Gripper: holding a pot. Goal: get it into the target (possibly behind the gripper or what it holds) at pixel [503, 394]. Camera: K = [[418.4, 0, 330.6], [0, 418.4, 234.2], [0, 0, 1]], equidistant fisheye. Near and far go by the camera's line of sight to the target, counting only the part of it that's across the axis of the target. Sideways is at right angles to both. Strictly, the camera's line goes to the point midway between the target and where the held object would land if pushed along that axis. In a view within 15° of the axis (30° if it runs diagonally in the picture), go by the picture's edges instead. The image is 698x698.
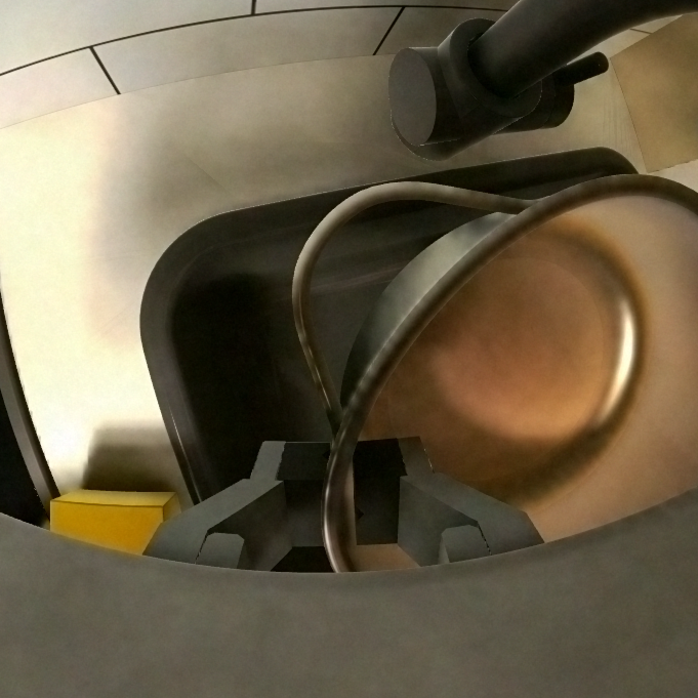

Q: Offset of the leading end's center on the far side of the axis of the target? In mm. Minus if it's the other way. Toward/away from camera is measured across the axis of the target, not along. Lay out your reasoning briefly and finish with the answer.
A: Leading end at [507, 379], target at [503, 394]
Gap along the axis ≈ 26.4 mm
Pushed straight in, it lands at [466, 365]
Its miss has a component of 45.5 px towards the camera
Scale that way ≈ 2.07 px/mm
Offset = 45.5 / 2.07 = 22.0 mm
=> -22.0
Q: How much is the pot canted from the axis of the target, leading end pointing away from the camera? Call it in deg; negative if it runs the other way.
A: +3
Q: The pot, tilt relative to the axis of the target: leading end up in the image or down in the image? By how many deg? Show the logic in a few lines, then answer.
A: Leading end at [507, 379]
50 mm back along its center line: [600, 461]
If it were straight, that would be at [629, 418]
The difference has a component of 49.5 px down in the image
At about 4.55 px/mm, that's 49.5 / 4.55 = 10.9 mm
Its tail end leans asin(10.9 / 50) = 13° that way, so its leading end points up in the image
=> Up, 13°
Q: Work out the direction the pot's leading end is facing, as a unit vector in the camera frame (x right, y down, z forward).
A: [-0.06, -0.07, 1.00]
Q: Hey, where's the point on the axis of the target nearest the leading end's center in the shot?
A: [546, 411]
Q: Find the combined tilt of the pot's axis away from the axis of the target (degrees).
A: 13°
